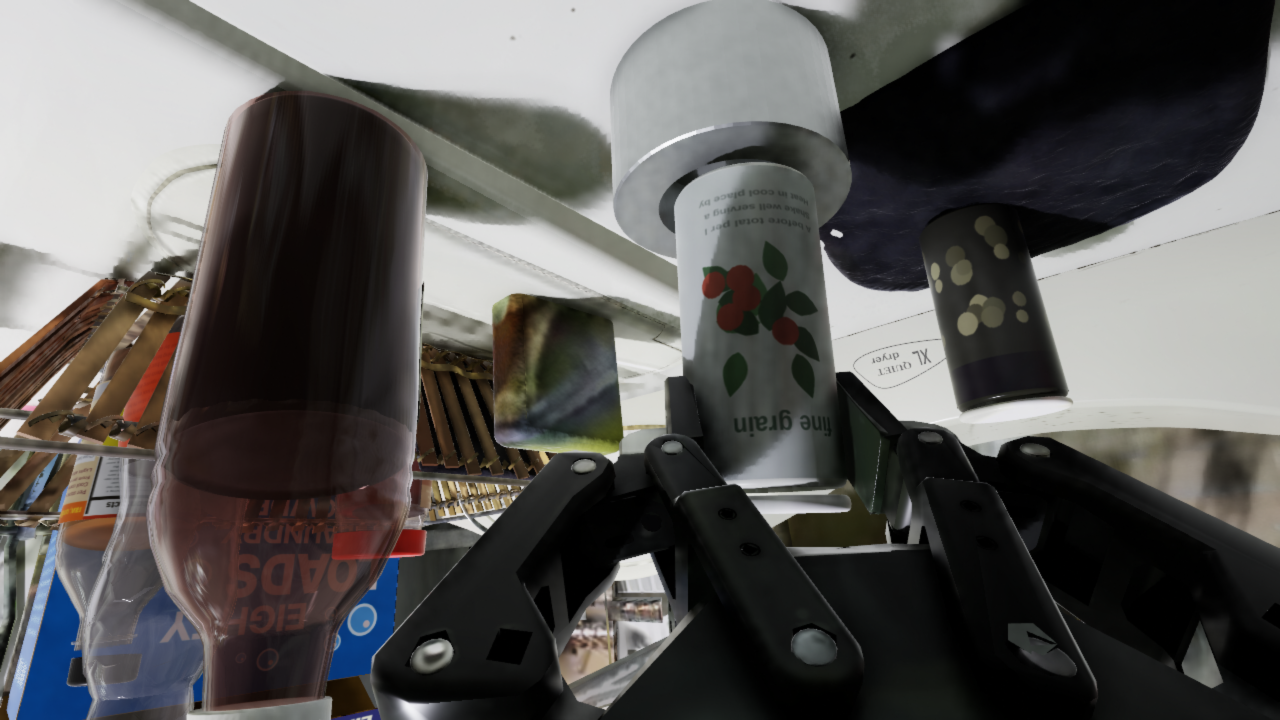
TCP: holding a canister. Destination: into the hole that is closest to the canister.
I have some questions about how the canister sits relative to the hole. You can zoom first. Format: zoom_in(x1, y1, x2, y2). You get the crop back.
zoom_in(400, 0, 1120, 720)
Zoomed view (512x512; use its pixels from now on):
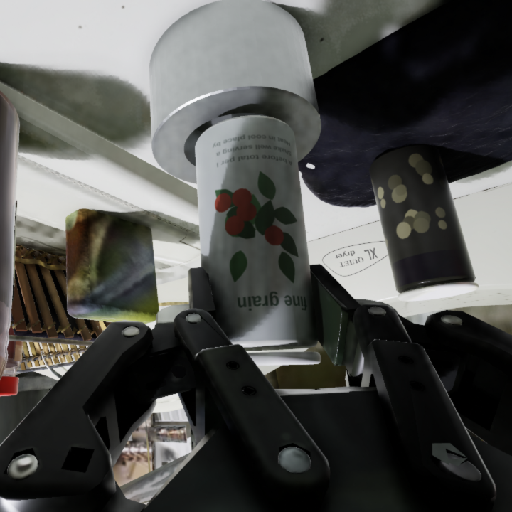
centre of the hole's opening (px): [234, 146]
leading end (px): [243, 140]
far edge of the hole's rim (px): [238, 171]
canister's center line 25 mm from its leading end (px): [247, 195]
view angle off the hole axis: 57°
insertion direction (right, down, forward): [-0.04, -0.94, 0.33]
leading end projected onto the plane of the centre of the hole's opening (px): [242, 133]
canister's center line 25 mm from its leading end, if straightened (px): [250, 193]

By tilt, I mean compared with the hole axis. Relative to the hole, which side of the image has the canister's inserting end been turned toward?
Right

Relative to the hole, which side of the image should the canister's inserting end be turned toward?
Left

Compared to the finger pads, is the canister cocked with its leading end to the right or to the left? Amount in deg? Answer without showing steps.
right, 1°

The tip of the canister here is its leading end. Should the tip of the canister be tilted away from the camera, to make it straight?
Yes

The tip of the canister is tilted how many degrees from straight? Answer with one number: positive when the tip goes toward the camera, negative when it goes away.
+5°

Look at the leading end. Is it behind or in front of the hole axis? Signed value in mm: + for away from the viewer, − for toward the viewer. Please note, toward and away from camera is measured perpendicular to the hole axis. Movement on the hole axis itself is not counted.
-8.8

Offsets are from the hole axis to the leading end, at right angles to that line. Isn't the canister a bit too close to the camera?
Yes

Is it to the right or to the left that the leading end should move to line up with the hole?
left

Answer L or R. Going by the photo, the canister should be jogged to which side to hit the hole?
L
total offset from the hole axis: 9.8 mm
